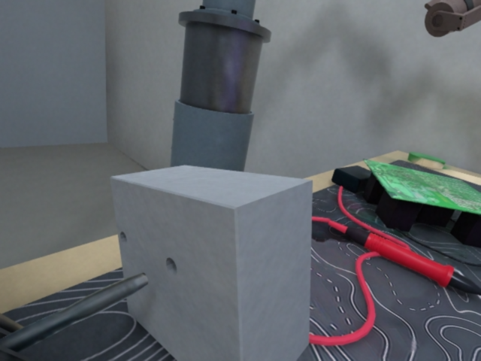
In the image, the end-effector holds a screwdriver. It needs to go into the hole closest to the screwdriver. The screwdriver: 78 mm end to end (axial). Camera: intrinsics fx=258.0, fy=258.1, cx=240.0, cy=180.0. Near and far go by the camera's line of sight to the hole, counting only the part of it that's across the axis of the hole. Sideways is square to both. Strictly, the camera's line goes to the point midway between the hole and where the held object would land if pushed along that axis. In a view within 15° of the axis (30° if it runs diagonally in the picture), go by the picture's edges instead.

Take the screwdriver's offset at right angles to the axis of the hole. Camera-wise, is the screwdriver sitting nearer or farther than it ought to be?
farther
